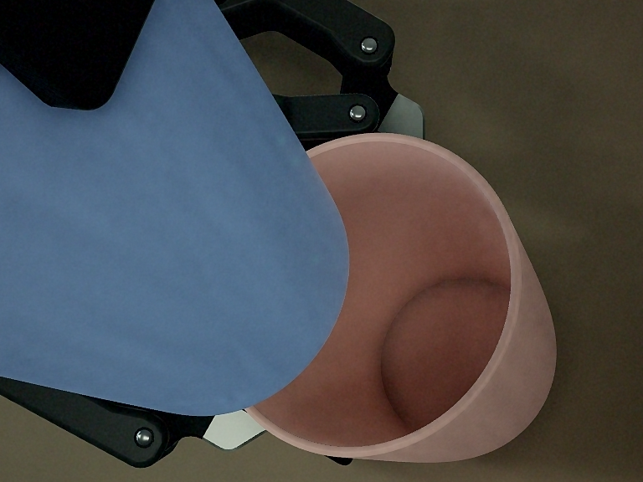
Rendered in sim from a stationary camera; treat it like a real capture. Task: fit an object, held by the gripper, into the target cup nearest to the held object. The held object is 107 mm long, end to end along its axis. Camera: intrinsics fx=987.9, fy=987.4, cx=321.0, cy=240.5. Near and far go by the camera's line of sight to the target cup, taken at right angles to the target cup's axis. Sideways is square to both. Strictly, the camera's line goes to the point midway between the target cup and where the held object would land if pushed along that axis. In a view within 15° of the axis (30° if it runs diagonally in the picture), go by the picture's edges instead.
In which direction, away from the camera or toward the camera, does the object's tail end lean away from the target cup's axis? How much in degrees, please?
away, 7 deg
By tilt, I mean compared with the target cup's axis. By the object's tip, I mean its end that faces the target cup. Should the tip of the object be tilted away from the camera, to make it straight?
Yes
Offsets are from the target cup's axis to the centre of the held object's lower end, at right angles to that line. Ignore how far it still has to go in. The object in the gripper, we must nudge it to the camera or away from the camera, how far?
To the camera, 8.3 mm.
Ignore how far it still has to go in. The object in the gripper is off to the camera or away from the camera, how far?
Away from the camera, 8.3 mm.
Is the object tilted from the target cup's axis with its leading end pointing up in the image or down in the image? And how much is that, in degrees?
down, 5 deg
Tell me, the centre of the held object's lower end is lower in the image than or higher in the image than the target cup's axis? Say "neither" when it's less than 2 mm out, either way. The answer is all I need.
lower
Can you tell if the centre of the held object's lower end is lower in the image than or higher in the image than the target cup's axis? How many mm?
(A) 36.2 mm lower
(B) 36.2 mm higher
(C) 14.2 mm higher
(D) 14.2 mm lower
D
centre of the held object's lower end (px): (235, 290)
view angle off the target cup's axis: 26 deg
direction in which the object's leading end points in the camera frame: [0.45, 0.42, 0.79]
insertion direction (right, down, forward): [0.40, 0.29, 0.87]
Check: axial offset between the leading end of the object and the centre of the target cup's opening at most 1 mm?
no
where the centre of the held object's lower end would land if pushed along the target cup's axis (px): (297, 322)
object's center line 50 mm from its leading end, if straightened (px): (95, 217)
